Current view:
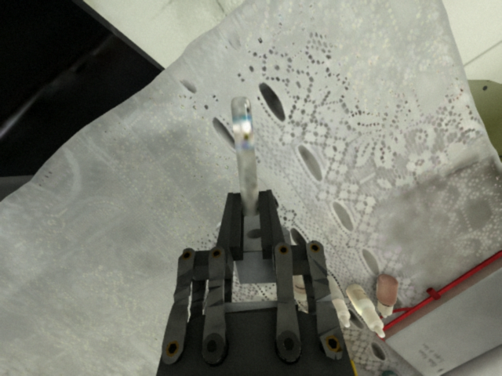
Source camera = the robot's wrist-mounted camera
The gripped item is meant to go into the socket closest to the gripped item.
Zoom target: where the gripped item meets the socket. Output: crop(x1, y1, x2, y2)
crop(200, 150, 320, 270)
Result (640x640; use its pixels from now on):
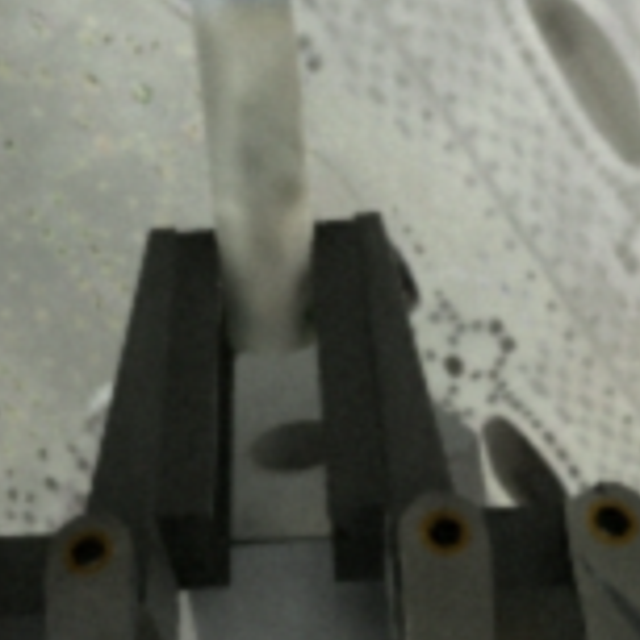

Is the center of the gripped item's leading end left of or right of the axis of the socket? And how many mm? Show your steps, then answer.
Leading end at (275,333), socket at (297,445)
Gap along the axis ≈ 21.9 mm
Pushed straight in, it lands at (294,442)
Its miss has a component of 1.6 px left
Scale that way ≈ 5.51 px/mm
Offset = 1.6 / 5.51 = 0.3 mm
Final answer: left, 0.3 mm

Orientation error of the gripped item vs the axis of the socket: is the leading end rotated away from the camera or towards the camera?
away

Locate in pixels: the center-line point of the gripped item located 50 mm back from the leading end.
(247,54)

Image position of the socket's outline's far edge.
(292,421)

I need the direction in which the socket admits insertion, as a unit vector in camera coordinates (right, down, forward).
[0.17, 0.95, 0.27]

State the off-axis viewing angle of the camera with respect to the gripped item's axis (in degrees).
63°

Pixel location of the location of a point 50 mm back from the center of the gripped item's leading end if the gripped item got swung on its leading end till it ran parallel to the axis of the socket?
(224,54)
